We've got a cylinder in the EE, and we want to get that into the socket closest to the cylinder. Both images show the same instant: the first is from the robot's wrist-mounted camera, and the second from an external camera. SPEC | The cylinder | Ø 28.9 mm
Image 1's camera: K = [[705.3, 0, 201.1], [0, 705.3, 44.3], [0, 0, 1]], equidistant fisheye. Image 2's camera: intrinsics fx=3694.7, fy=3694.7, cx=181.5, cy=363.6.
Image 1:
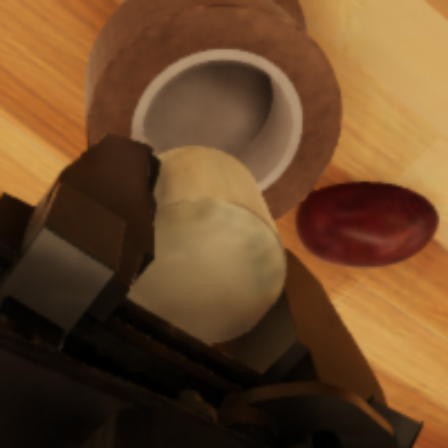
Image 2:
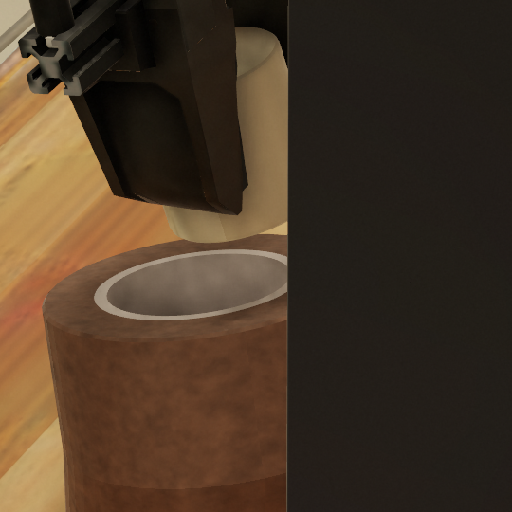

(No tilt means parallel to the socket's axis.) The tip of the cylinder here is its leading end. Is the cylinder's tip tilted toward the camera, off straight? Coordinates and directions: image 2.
No.
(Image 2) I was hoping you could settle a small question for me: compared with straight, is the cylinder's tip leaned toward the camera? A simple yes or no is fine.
No
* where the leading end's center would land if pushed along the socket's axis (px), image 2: [257, 289]
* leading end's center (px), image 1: [192, 210]
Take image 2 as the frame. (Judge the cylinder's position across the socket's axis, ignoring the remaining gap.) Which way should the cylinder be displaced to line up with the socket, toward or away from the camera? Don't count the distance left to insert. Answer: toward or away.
away
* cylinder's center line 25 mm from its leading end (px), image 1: [201, 263]
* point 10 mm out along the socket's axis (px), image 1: [227, 152]
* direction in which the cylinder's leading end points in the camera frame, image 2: [0.28, 0.86, 0.42]
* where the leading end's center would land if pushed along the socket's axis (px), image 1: [182, 174]
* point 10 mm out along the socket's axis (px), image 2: [191, 233]
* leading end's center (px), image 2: [246, 206]
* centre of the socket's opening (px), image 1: [218, 132]
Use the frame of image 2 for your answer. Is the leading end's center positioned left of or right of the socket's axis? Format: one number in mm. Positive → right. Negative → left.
+10.6
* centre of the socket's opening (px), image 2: [198, 284]
